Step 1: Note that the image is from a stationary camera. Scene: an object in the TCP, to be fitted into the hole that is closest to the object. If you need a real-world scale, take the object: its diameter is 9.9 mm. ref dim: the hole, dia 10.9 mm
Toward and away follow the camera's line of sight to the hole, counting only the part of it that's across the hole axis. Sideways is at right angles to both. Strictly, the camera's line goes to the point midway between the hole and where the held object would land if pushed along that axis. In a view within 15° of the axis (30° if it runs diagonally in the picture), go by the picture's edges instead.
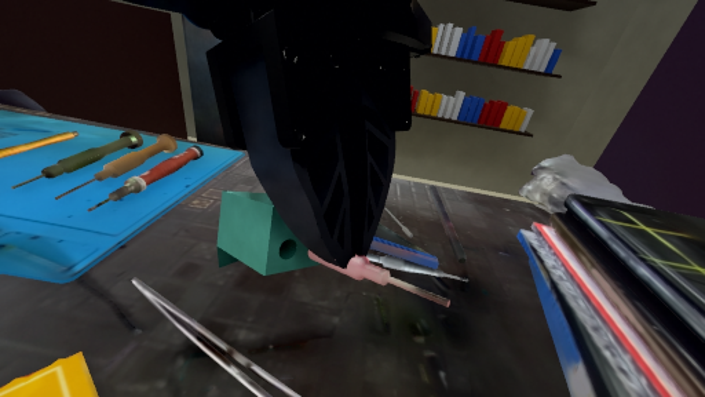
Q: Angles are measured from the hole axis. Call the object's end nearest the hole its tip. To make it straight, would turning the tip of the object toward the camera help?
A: No
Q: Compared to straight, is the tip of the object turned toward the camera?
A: Yes
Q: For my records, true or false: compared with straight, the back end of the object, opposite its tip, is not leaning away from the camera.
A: False
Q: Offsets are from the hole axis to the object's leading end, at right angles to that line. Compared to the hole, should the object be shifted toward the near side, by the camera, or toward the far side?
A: Toward the near side, 1.5 mm.
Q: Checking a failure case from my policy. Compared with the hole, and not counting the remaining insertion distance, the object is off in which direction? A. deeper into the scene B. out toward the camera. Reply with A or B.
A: A
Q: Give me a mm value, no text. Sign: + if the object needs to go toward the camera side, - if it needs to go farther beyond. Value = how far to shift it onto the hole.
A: 1.5
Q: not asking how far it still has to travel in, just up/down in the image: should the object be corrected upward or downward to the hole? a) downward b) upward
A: a
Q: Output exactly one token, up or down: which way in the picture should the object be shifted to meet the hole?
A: down
